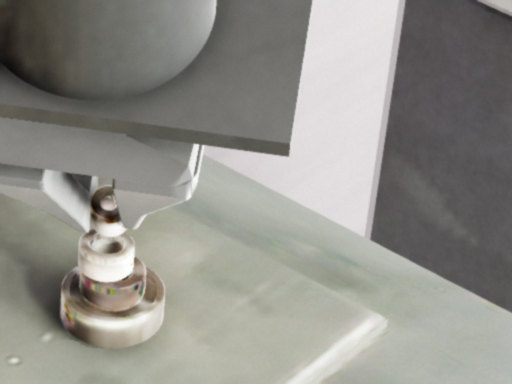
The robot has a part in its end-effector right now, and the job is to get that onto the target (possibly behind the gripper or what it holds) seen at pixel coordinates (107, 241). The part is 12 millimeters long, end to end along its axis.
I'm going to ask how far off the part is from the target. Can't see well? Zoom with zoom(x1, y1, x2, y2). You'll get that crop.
zoom(40, 150, 190, 300)
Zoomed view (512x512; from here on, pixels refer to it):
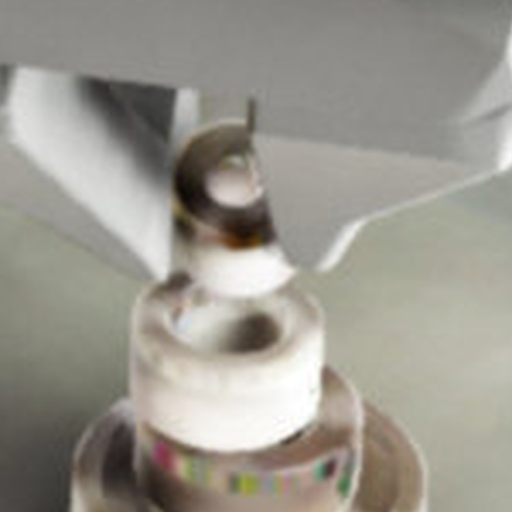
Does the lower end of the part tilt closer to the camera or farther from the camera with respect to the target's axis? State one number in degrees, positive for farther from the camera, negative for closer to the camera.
26
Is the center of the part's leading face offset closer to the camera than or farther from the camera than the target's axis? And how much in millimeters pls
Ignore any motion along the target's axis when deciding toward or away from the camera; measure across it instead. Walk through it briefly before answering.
Lower end at (241, 241), target at (228, 312)
Gap along the axis ≈ 4.0 mm
Pushed straight on, it lands at (239, 280)
Its miss has a component of 32.7 px farther from the camera
Scale that way ≈ 7.02 px/mm
Offset = 32.7 / 7.02 = 4.7 mm
=> farther, 4.7 mm
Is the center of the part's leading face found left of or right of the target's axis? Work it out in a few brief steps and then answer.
Lower end at (241, 241), target at (228, 312)
Gap along the axis ≈ 4.0 mm
Pushed straight on, it lands at (239, 280)
Its miss has a component of 9.2 px right
Scale that way ≈ 11.98 px/mm
Offset = 9.2 / 11.98 = 0.8 mm
=> right
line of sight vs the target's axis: 54°
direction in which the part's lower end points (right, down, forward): [-0.03, 0.49, 0.87]
